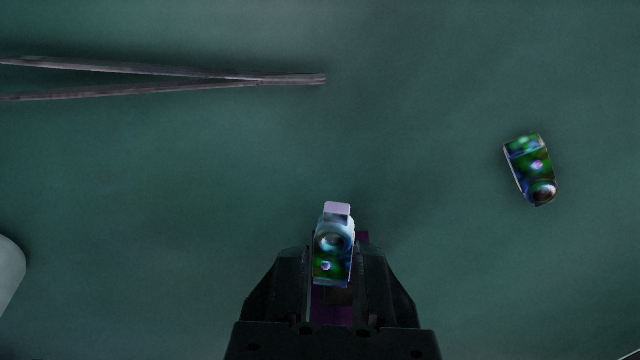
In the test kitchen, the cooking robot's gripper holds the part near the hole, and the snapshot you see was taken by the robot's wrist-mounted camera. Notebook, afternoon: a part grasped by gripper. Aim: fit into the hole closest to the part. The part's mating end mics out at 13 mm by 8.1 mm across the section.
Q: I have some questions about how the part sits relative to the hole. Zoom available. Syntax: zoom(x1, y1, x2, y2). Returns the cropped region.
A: zoom(260, 210, 410, 360)
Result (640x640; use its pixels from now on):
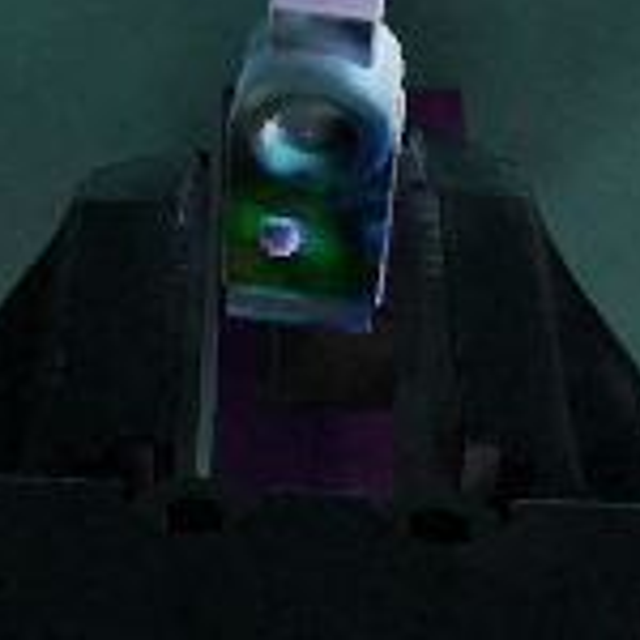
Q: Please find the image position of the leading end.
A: (303, 286)
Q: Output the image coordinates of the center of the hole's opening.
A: (353, 358)
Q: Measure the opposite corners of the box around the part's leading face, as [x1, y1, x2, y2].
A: [221, 238, 382, 336]
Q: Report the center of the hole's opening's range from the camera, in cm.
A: 18.1 cm
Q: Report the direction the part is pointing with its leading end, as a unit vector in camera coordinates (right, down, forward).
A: [-0.04, 0.76, 0.65]
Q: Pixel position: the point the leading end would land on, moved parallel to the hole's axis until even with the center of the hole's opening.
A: (299, 358)
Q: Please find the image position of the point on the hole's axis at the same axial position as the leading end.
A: (359, 287)
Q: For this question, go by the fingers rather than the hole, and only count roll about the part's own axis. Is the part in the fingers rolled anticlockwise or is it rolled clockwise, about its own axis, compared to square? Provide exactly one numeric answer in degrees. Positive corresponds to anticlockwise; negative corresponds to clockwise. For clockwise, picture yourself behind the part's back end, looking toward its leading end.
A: -6
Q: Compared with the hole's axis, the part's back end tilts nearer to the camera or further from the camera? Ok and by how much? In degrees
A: Nearer, 1°
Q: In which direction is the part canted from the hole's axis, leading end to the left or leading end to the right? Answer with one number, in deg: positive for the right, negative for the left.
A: -1
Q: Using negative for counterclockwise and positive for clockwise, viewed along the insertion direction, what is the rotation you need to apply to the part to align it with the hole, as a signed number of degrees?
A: -8°
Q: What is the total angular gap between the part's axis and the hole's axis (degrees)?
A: 1°
